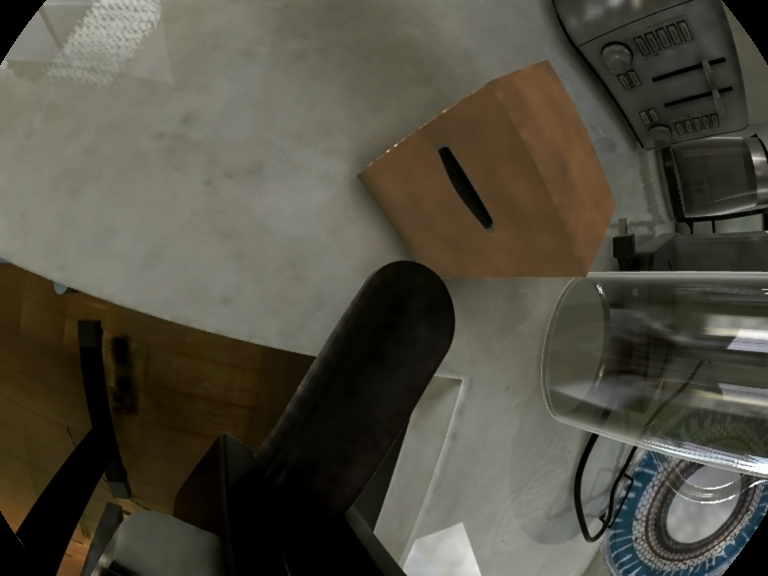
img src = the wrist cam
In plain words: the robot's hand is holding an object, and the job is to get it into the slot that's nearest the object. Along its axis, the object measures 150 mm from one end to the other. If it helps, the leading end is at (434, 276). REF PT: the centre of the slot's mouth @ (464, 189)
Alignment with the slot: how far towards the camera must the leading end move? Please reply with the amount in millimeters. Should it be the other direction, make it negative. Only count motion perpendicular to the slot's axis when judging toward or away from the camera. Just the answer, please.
-1.9
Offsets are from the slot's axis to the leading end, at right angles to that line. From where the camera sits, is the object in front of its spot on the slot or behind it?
in front
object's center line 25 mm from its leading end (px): (376, 373)
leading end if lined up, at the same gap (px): (400, 245)
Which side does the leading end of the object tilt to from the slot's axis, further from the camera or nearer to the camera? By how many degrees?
2° further
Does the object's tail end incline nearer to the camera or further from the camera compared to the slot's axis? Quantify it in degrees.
2° nearer
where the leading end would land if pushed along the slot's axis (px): (494, 214)
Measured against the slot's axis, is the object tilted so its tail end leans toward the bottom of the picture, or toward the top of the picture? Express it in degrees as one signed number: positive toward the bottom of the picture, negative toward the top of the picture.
12
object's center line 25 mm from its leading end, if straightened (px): (354, 356)
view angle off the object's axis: 61°
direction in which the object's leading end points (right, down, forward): [0.51, -0.77, 0.37]
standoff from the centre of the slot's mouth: 26.6 mm
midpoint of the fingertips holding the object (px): (264, 499)
